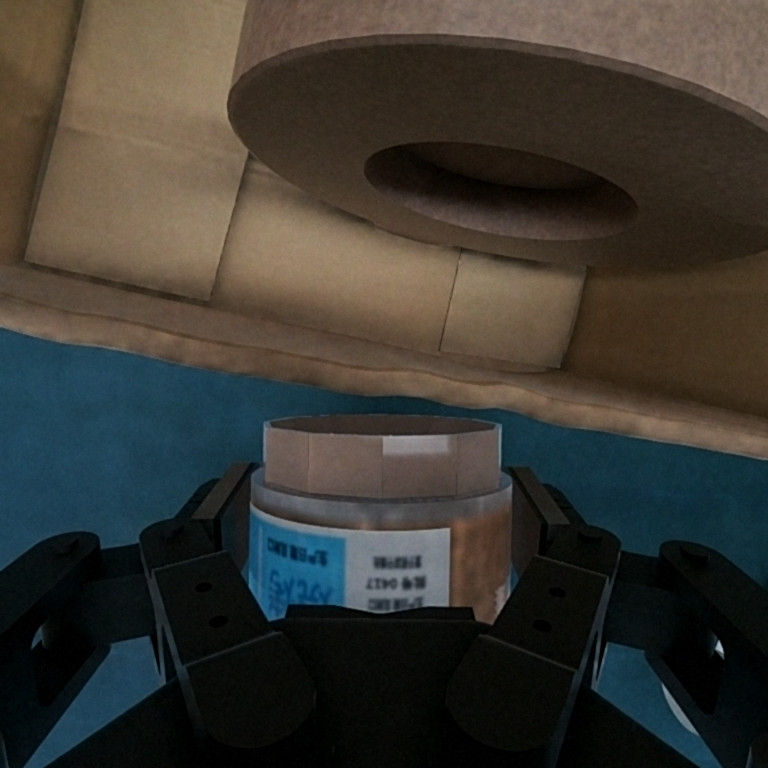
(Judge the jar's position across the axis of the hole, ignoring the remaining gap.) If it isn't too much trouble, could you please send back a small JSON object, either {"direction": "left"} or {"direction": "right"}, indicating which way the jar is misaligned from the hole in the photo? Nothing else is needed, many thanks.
{"direction": "left"}
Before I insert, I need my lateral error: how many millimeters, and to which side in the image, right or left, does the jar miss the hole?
16 mm, left
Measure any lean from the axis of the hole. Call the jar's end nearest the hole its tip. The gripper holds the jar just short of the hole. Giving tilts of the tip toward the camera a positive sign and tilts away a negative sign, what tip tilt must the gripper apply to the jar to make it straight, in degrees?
+3°
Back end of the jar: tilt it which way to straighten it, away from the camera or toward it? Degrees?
Away from the camera, 3°
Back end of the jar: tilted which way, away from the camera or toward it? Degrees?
Toward the camera, 3°
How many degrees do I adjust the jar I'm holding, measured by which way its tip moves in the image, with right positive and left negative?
12°
